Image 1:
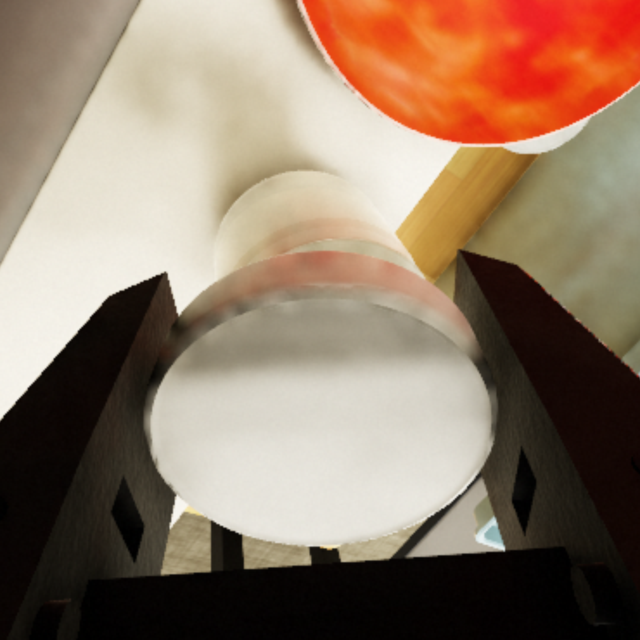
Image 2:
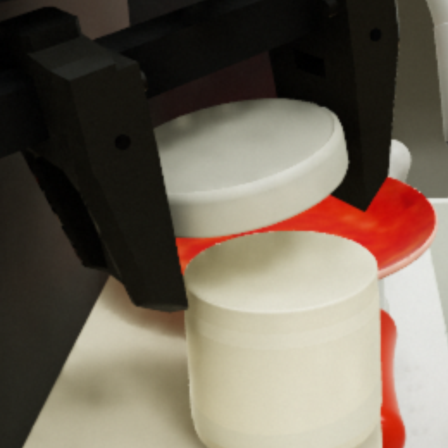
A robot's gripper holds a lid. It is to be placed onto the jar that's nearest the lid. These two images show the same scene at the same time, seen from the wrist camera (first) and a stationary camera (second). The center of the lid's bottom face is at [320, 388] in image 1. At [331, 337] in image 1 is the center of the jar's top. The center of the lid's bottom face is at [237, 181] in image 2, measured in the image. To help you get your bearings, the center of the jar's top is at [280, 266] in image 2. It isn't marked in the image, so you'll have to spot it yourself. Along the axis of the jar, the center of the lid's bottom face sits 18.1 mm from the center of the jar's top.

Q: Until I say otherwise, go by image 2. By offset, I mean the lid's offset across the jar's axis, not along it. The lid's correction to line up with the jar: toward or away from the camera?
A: Toward
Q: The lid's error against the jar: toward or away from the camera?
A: Away
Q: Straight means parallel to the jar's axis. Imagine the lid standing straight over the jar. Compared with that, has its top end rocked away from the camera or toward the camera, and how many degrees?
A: Toward the camera, 6 degrees.
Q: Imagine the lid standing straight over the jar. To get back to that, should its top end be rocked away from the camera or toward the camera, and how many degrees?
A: Away from the camera, 6 degrees.
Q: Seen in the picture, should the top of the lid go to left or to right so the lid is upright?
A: right
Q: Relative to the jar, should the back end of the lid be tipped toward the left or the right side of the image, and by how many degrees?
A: Toward the right side, 9 degrees
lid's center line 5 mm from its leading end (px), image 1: [321, 416]
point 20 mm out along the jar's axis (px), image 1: [362, 422]
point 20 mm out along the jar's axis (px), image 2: [276, 173]
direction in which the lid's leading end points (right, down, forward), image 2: [0.16, 0.90, 0.40]
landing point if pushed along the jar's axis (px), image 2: [241, 265]
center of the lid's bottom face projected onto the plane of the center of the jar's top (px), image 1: [299, 314]
